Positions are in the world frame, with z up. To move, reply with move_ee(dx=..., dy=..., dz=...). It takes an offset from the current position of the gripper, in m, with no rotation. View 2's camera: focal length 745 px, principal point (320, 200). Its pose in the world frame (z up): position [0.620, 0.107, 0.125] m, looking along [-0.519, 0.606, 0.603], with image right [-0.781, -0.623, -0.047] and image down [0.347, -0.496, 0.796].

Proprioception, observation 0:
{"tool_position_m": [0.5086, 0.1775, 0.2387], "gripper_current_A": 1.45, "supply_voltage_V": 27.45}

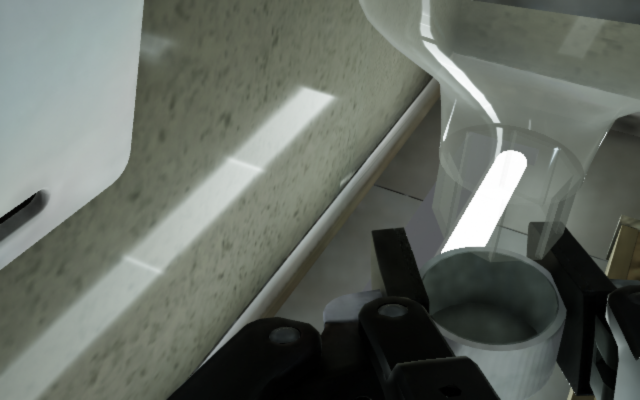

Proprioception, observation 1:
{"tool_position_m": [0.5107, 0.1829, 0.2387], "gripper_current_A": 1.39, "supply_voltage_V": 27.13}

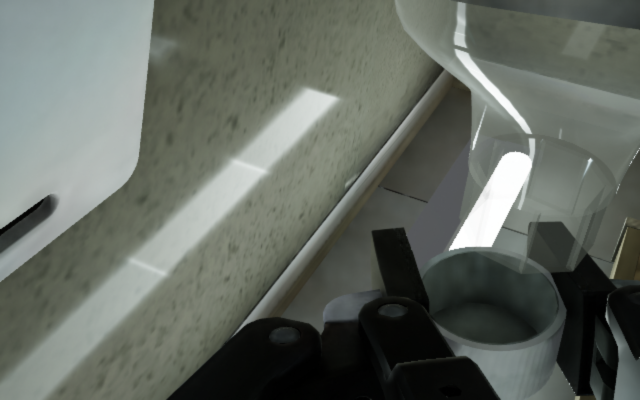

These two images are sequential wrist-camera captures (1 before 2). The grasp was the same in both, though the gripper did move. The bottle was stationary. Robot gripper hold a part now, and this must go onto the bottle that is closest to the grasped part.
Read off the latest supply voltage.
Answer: 27.13 V
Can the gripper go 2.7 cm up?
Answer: move_ee(dx=0.0000, dy=0.0000, dz=0.0270)
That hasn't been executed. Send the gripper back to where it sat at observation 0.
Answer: move_ee(dx=-0.0021, dy=-0.0054, dz=0.0000)
